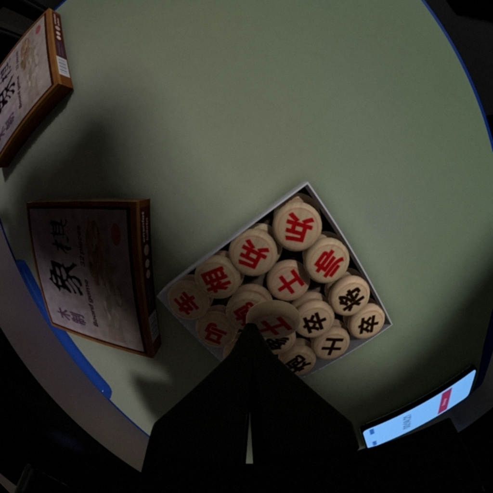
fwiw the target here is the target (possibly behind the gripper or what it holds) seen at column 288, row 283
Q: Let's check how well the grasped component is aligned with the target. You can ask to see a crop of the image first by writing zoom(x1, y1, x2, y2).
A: zoom(210, 220, 350, 360)
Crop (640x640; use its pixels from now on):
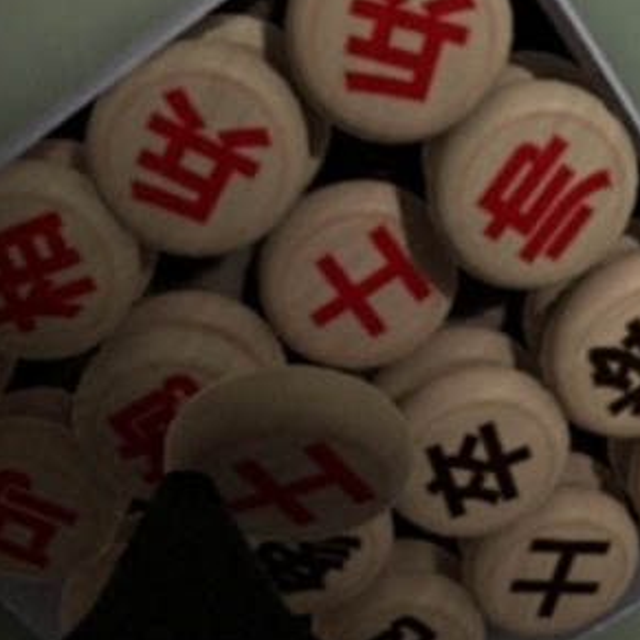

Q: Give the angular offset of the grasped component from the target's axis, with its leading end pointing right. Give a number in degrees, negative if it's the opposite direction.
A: +5

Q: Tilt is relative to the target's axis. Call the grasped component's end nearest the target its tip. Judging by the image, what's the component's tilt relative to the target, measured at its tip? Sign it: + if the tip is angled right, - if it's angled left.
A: 5°

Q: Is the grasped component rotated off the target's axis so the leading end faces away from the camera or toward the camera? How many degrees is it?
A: Toward, 21°

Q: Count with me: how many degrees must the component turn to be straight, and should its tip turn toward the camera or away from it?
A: 21 degrees, away from the camera.

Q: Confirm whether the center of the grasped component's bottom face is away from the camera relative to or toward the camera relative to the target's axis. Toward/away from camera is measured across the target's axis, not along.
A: Away

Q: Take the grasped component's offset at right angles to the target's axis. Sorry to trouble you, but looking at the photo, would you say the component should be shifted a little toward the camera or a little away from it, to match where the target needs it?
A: toward

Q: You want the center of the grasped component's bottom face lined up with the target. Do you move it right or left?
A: Right

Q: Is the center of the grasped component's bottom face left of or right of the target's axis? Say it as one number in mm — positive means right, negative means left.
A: -10.6

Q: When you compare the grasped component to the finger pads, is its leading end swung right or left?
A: Right
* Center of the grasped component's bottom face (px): (289, 429)
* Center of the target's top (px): (361, 289)
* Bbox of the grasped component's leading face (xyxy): [175, 356, 404, 491]
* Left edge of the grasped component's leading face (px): (176, 435)
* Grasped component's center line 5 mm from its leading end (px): (288, 466)
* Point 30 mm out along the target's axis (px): (386, 410)
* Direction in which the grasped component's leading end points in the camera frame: [0.09, -0.61, 0.79]
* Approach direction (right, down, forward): [0.08, -0.28, 0.96]
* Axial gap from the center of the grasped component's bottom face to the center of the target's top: 26.4 mm
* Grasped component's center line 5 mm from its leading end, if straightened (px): (290, 454)
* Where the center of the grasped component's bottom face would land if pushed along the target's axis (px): (284, 322)
